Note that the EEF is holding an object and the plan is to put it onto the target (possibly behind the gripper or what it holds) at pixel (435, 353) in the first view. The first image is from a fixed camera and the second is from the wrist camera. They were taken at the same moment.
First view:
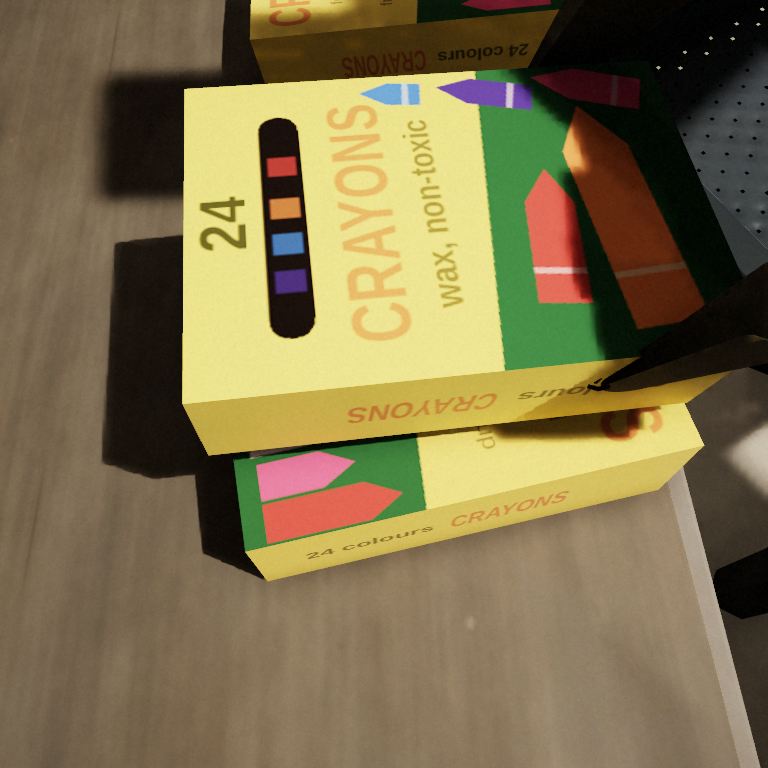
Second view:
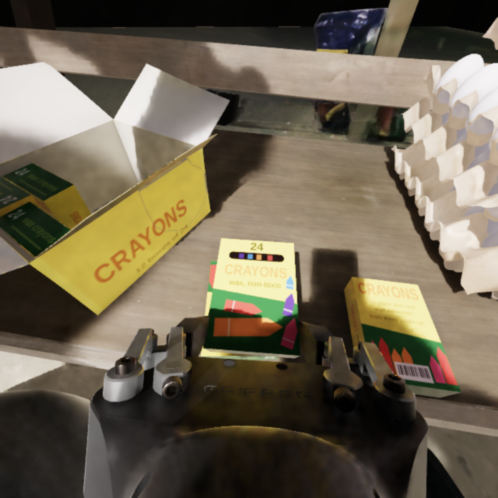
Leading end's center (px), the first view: (428, 283)
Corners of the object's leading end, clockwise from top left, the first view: (203, 181), (597, 151), (688, 402), (208, 455)
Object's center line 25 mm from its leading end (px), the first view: (442, 205)
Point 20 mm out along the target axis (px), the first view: (436, 304)
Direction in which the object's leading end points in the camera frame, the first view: [-0.03, 0.43, 0.90]
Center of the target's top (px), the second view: (242, 301)
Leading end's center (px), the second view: (255, 298)
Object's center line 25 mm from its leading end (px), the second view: (256, 287)
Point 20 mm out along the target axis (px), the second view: (242, 291)
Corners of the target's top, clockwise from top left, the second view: (210, 260), (273, 260), (283, 355), (200, 356)
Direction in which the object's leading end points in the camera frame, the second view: [-0.02, 0.55, 0.84]
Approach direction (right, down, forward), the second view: [-0.04, 0.62, 0.78]
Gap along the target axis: 10.1 mm
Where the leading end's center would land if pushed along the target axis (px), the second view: (254, 302)
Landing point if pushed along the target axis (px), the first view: (428, 308)
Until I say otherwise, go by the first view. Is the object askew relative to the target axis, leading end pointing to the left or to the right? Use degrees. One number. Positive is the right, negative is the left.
-5
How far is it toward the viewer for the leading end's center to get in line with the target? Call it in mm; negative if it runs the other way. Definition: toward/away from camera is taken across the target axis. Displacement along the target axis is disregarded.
11.7
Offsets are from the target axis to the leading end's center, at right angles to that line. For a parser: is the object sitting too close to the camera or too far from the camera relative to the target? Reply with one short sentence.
It is too far from the camera.
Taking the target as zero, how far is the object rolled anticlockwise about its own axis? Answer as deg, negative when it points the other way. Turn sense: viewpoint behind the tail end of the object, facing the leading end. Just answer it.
-5
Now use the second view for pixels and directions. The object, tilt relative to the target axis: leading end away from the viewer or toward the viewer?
Away
